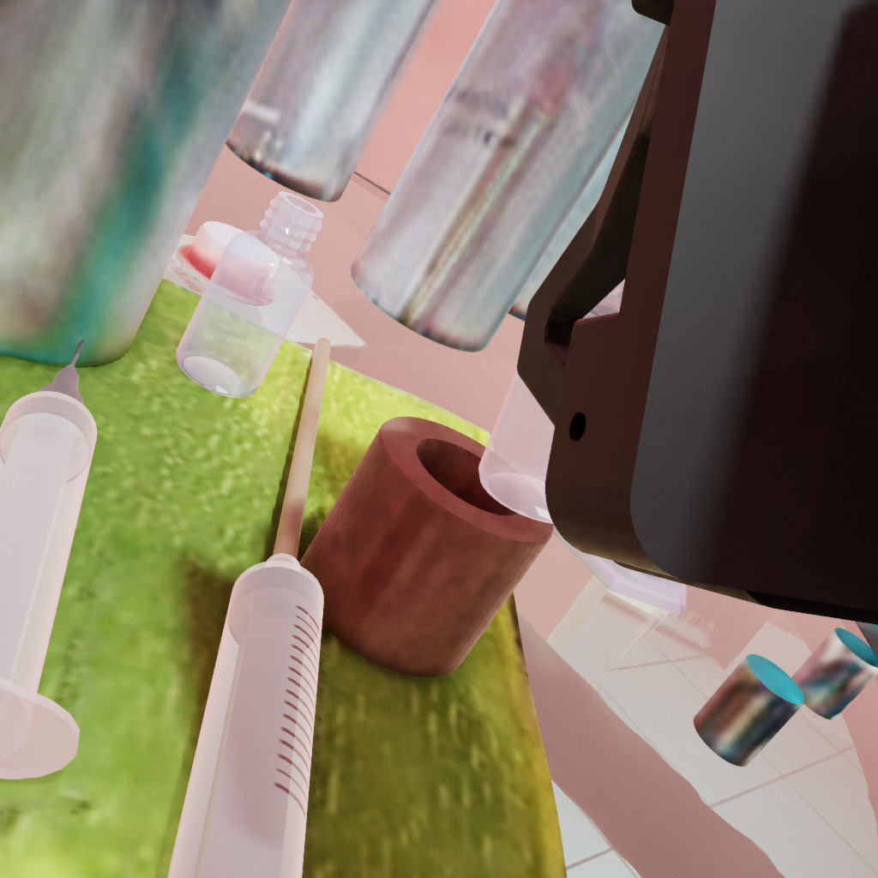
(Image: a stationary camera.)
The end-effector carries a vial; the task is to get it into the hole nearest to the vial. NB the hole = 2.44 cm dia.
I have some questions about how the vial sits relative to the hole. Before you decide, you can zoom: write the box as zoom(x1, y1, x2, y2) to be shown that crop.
zoom(200, 250, 730, 780)
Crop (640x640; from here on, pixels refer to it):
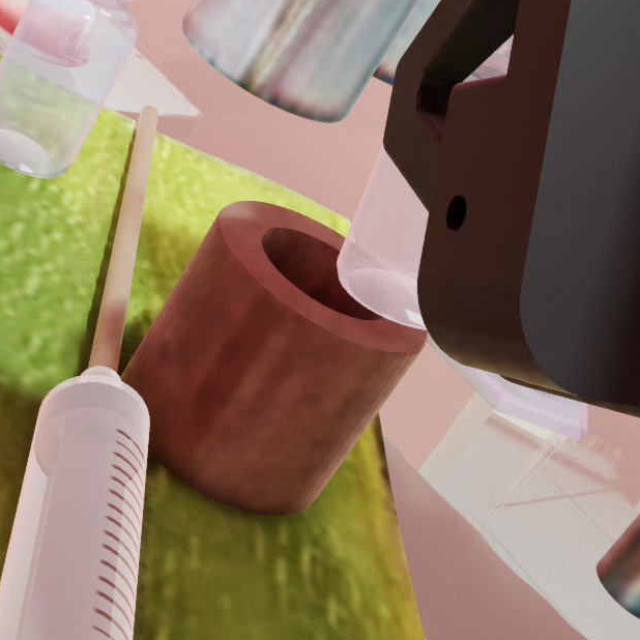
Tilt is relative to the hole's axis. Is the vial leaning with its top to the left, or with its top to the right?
Top to the left
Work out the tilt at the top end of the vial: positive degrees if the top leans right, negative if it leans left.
-11°
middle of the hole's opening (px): [325, 272]
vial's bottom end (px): [398, 296]
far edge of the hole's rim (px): [341, 252]
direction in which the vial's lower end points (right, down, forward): [-0.32, 0.87, 0.38]
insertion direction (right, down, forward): [-0.50, 0.79, 0.36]
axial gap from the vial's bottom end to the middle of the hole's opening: 3.5 mm
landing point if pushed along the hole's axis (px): [387, 313]
